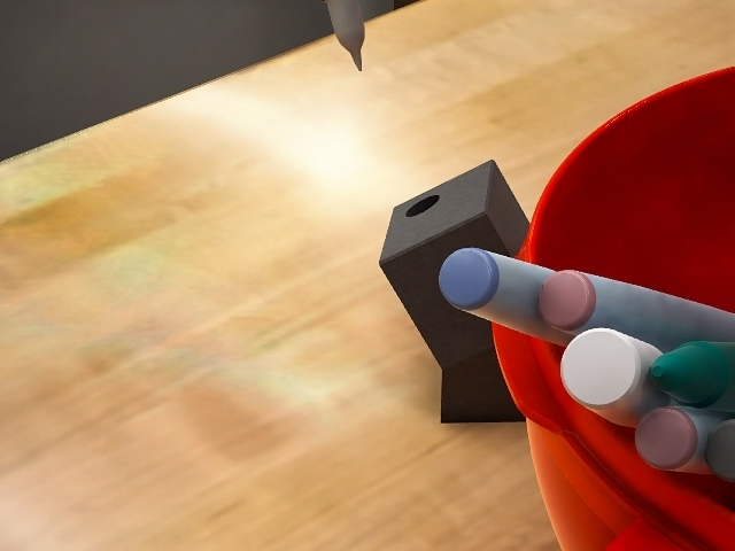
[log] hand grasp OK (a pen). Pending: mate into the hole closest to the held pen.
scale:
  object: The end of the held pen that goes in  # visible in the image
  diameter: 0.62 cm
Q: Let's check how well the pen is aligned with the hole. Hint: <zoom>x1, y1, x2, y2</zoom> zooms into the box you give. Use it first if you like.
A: <zoom>210, 0, 530, 320</zoom>
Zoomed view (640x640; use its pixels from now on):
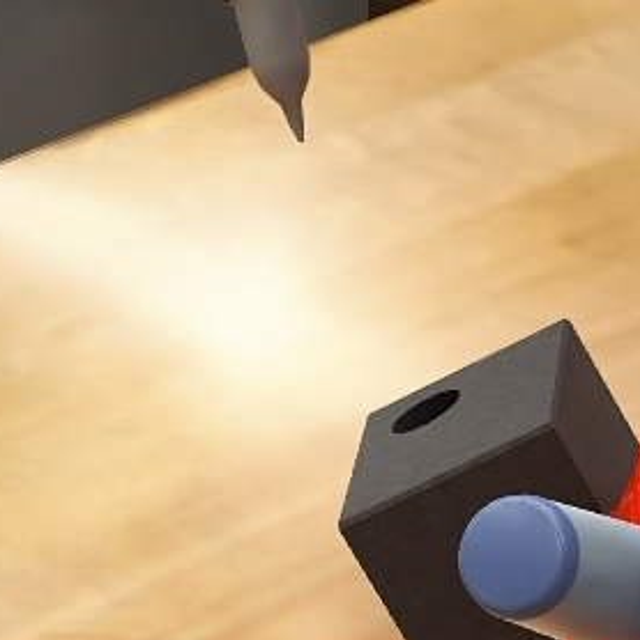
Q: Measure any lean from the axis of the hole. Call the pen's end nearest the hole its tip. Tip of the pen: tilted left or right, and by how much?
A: Left by 15°
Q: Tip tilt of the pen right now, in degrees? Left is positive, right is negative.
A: +15°
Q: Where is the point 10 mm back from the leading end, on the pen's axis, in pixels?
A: [275, 43]
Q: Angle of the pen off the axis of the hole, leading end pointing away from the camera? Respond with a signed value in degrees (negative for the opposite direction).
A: -17
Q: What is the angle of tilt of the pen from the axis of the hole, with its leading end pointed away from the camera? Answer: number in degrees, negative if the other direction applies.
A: -17
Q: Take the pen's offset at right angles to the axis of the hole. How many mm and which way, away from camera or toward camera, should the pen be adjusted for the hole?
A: 4.6 mm away from the camera.
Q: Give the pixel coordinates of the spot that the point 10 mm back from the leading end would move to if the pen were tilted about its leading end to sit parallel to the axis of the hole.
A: [250, 55]
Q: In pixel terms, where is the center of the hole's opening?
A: [425, 411]
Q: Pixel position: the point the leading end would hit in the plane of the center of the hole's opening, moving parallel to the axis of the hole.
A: [456, 408]
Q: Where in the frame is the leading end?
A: [301, 142]
